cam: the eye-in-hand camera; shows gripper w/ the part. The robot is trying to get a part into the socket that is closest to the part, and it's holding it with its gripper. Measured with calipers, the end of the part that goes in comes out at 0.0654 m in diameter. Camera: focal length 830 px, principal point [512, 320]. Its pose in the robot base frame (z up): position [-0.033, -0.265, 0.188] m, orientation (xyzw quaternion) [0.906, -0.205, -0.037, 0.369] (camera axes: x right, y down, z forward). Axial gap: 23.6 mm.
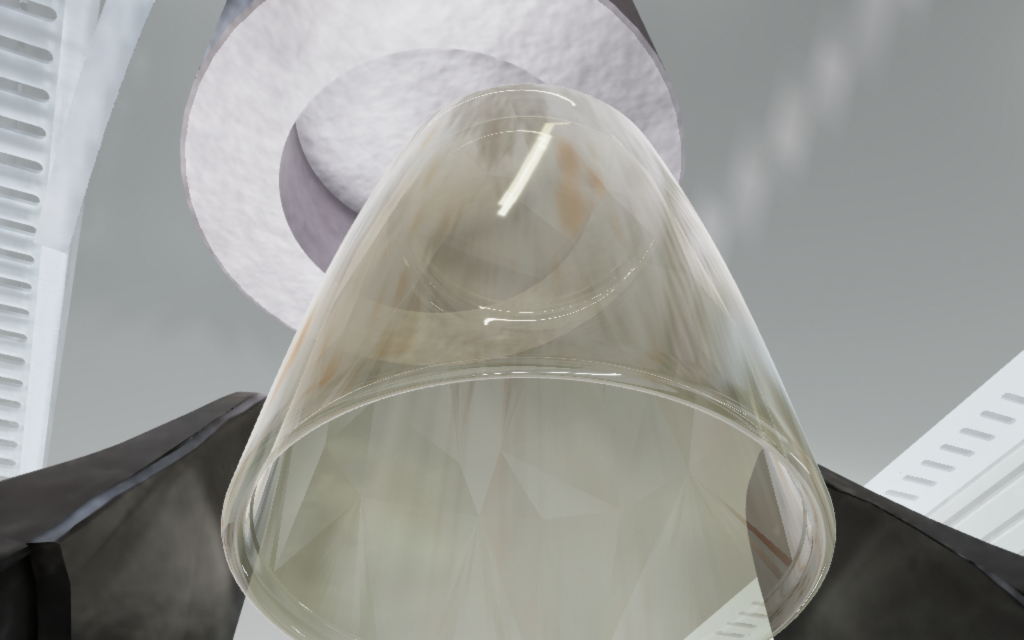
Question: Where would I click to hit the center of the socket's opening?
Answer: [440, 197]
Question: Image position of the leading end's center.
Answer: [527, 211]
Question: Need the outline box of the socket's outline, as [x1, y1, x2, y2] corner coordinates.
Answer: [279, 48, 595, 312]
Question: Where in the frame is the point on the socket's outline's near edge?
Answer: [420, 48]
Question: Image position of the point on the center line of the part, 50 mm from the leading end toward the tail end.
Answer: [527, 403]
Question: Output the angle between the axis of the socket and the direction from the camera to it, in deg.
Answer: 35°
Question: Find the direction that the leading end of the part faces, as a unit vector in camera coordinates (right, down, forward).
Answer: [0.01, -0.67, 0.74]
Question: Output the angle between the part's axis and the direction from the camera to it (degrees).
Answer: 35°
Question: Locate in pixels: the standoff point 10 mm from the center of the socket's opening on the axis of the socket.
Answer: [441, 224]
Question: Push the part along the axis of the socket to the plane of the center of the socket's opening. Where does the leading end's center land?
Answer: [516, 146]
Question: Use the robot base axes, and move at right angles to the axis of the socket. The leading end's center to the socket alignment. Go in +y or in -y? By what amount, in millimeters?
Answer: -y, 4 mm
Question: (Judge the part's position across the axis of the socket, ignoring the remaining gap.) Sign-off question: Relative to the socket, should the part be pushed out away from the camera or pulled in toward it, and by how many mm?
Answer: Out away from the camera, 11 mm
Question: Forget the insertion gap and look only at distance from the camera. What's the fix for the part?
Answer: Move it away from the camera.
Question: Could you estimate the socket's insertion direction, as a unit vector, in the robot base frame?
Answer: [0.00, 0.00, -1.00]
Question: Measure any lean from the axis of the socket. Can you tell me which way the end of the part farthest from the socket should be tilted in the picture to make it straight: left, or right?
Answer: Right
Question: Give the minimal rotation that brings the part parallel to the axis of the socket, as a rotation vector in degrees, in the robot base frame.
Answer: [3, 5, 0]
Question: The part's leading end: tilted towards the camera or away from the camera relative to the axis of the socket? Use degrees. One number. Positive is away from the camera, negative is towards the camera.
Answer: 1
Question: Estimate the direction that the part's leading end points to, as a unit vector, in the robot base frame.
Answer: [0.08, -0.05, -1.00]
